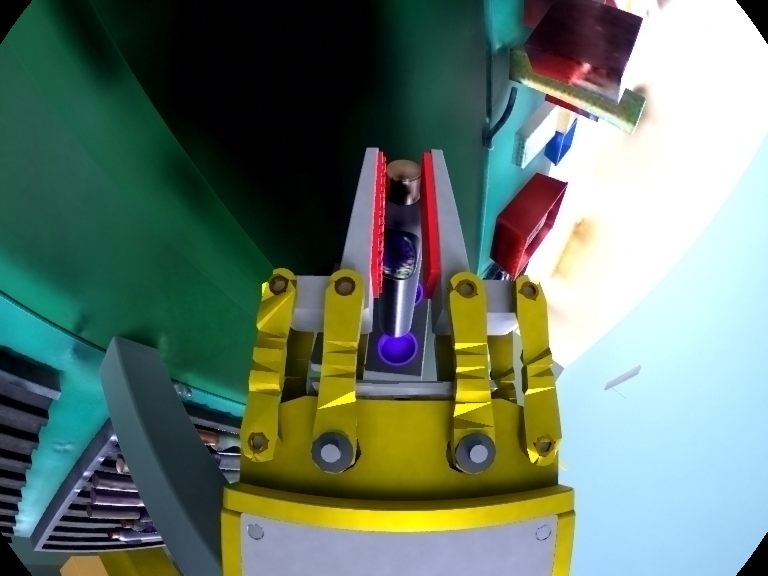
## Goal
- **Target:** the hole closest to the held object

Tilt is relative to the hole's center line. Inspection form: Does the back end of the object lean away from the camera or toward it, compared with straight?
The back end leans 2° toward the camera.
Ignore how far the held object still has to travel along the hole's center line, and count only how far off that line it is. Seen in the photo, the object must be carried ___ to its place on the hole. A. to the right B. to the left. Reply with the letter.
B
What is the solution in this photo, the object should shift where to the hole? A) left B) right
A
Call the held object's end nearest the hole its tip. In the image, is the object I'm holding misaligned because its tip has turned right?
No
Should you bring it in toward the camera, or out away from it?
In toward the camera
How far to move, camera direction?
7 mm toward the camera.
